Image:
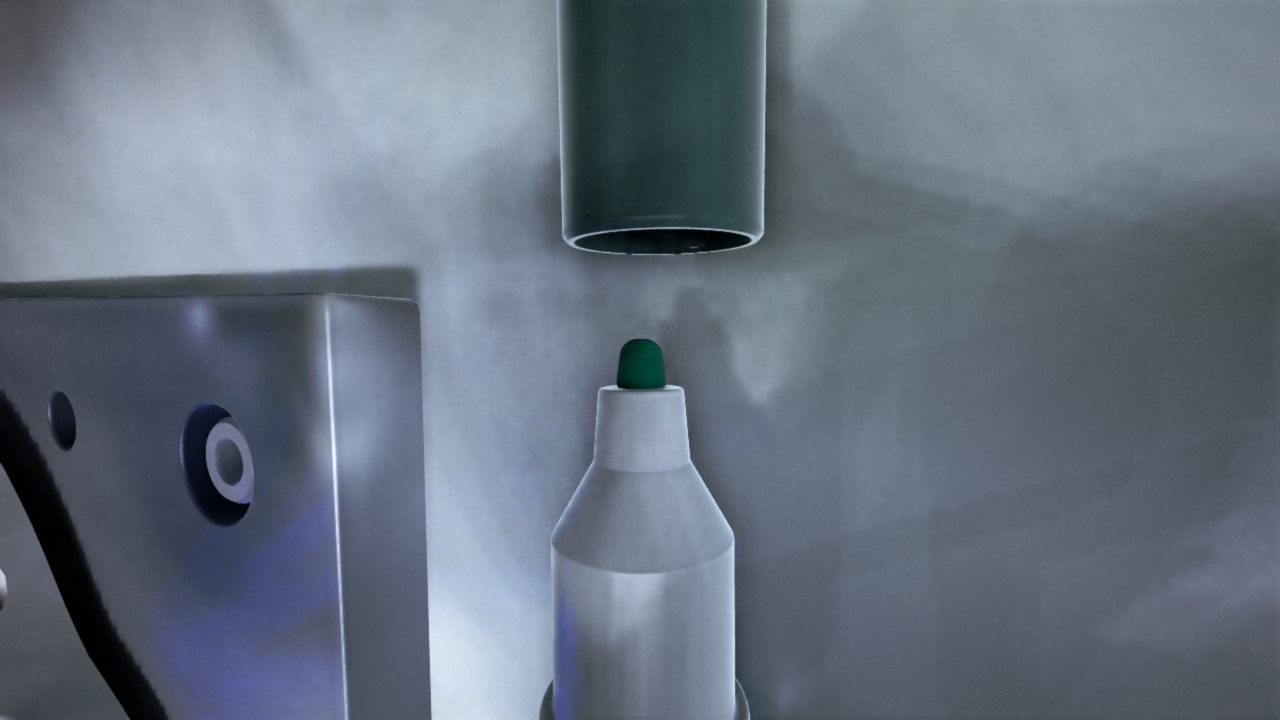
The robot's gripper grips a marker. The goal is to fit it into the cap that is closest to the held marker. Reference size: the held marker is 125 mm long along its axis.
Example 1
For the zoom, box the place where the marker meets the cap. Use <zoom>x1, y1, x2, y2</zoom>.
<zoom>340, 140, 890, 690</zoom>
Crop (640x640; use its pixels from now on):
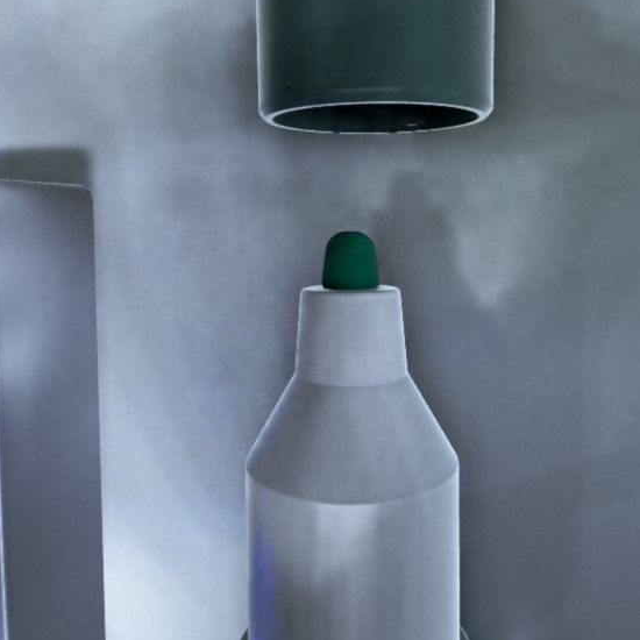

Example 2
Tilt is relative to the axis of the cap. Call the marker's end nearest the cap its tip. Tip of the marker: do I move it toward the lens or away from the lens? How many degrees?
Toward the lens, 4°

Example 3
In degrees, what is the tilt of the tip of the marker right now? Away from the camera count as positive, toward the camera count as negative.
+4°

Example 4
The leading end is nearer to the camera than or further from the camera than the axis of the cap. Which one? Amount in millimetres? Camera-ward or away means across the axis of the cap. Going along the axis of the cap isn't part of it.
nearer, 3.0 mm

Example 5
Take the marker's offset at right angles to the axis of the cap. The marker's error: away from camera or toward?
Toward the camera.

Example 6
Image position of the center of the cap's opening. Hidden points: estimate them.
(374, 120)

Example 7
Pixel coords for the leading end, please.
(349, 231)

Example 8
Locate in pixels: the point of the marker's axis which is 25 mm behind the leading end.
(352, 579)

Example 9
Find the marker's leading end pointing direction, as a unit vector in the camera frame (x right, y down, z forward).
[-0.01, -1.00, -0.02]

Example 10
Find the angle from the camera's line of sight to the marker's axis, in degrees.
89°

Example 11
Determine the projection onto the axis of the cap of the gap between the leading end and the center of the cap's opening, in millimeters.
8.1 mm

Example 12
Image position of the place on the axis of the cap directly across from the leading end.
(375, 228)

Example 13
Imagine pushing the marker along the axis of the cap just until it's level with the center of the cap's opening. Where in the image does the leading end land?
(348, 114)

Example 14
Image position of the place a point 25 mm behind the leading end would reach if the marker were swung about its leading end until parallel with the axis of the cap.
(352, 563)
